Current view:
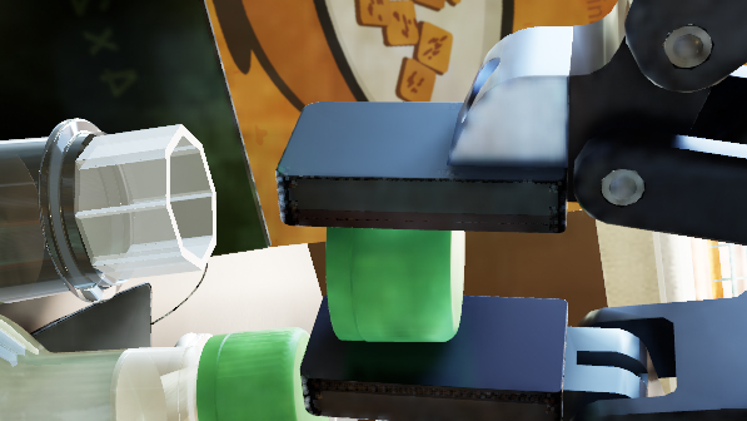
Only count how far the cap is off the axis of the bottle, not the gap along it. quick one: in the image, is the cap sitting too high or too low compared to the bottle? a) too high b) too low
b

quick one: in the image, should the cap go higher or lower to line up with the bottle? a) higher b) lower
a

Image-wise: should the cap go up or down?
Up

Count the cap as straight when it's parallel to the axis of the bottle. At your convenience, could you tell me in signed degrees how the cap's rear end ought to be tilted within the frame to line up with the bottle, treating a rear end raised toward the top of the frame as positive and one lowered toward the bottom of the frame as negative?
+7°

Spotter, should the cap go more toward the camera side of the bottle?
Yes

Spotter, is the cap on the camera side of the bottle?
No

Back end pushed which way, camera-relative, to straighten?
Toward the camera.
